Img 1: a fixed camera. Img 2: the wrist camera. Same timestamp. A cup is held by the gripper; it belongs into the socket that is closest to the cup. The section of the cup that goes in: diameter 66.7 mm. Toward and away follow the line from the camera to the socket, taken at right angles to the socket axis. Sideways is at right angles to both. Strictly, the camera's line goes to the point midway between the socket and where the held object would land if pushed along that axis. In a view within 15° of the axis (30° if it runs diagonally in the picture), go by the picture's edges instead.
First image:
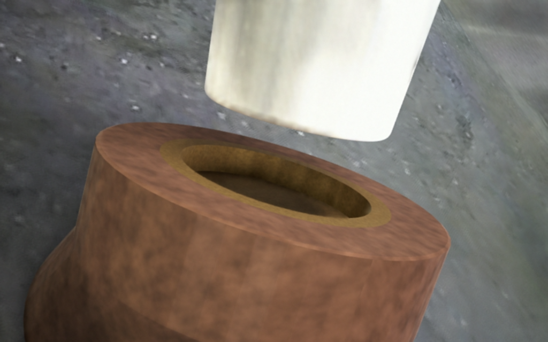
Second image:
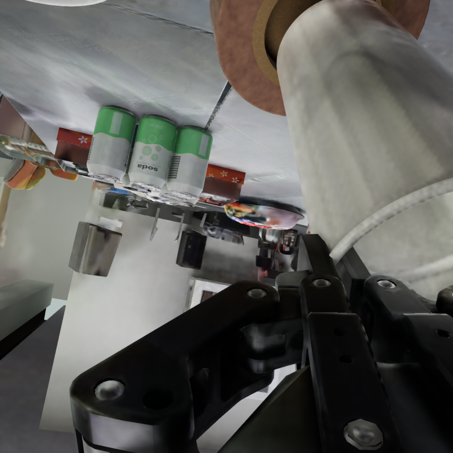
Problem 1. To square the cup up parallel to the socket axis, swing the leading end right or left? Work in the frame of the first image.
Left

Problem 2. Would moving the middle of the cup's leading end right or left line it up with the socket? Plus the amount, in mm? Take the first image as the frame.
0 mm
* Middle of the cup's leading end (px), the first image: [296, 115]
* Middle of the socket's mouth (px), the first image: [276, 177]
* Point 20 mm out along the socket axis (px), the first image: [293, 124]
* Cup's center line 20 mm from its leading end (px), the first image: [310, 58]
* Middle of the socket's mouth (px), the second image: [322, 31]
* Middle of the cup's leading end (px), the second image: [333, 53]
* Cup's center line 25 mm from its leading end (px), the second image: [346, 77]
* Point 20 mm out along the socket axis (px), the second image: [332, 50]
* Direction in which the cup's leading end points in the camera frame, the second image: [-0.12, -0.76, 0.64]
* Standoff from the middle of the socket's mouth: 23 mm
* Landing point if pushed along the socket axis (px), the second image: [322, 31]
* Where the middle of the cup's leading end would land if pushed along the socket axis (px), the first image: [277, 178]

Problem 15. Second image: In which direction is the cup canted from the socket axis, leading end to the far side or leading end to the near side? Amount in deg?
2.8° to the far side

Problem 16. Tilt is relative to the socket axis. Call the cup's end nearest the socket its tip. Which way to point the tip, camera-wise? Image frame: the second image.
Toward the camera.
